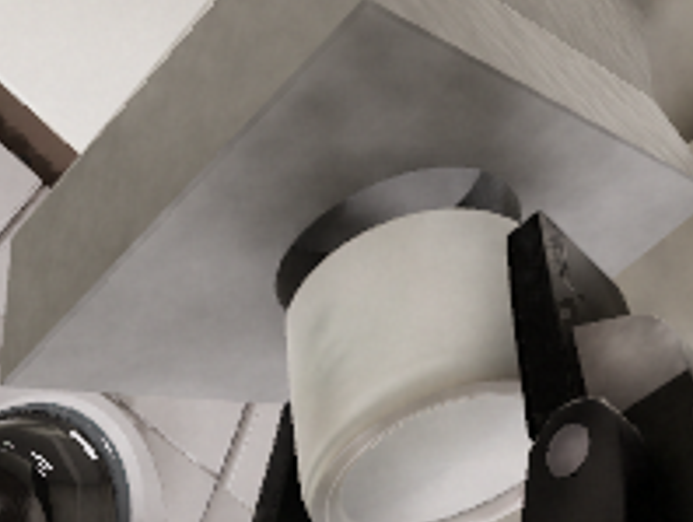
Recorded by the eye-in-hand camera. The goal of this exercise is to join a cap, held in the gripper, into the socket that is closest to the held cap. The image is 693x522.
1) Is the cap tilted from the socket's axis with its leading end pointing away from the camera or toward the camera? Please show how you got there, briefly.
If it were straight, the cap would be seen about 63° from end-on
It's seen about 57° from end-on
Its rear end leans 63 - 57 = 6° toward the camera, so its leading end points away from the camera
So: away
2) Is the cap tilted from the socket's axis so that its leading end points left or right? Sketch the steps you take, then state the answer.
Leading end at (423, 300)
20 mm back along its center line: (454, 419)
If it were straight, that would be at (466, 421)
The difference has a component of 10.5 px left
At about 6.98 px/mm, that's 10.5 / 6.98 = 1.5 mm
Its rear end leans asin(1.5 / 20) = 4° that way, so its leading end points right
So: right
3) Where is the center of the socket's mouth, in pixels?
(406, 254)
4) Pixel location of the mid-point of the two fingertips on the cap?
(448, 340)
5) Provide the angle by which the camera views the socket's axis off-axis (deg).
60 deg
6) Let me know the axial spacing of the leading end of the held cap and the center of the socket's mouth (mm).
10.3 mm
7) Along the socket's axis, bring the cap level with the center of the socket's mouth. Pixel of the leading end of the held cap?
(405, 248)
